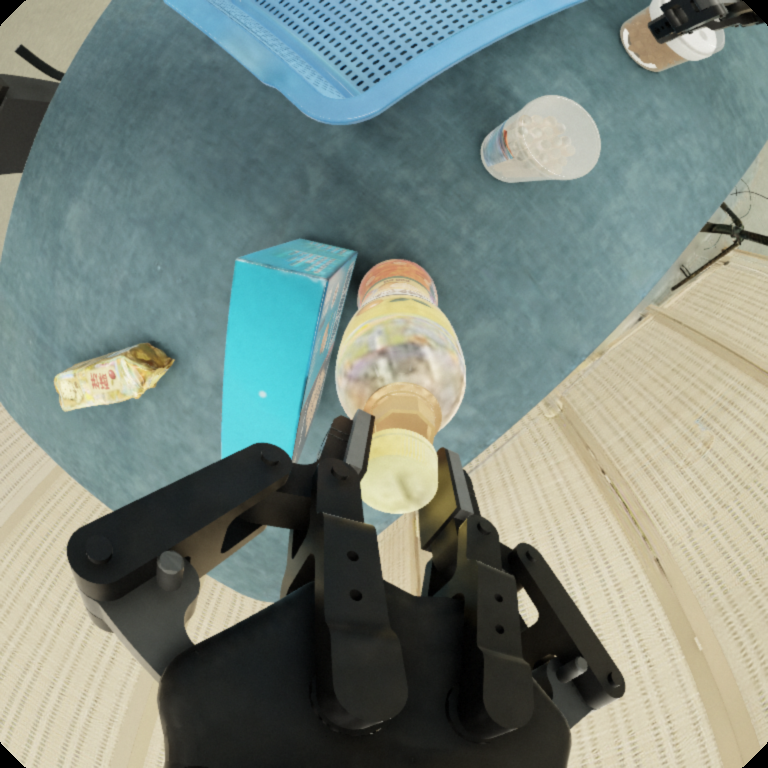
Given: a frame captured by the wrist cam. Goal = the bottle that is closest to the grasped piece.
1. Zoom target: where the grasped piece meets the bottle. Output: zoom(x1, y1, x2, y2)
zoom(310, 350, 470, 510)
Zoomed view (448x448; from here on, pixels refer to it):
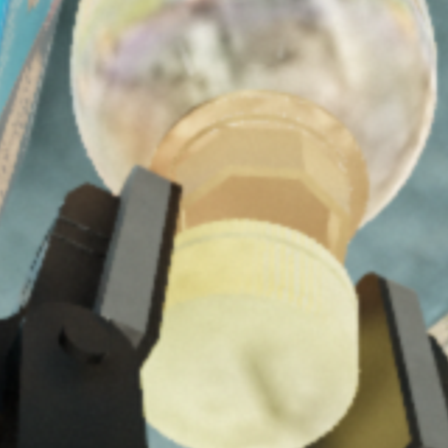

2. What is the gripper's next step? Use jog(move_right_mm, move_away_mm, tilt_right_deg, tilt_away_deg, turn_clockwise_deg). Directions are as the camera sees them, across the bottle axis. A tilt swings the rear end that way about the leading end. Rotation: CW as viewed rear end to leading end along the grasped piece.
jog(2.0, -9.1, 3, -1, 0)
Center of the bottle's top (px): [259, 242]
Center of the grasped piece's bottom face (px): [244, 311]
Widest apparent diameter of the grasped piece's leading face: 226 px
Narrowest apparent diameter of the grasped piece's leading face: 173 px
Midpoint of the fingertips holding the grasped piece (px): [244, 304]
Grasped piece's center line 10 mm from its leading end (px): [239, 361]
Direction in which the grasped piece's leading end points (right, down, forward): [0.09, -0.46, 0.88]
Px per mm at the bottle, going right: 7.6
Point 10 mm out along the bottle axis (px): [259, 288]
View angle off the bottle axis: 35°
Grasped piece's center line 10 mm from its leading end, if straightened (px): [243, 360]
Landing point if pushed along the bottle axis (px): [244, 296]
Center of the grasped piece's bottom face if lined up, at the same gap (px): [259, 256]
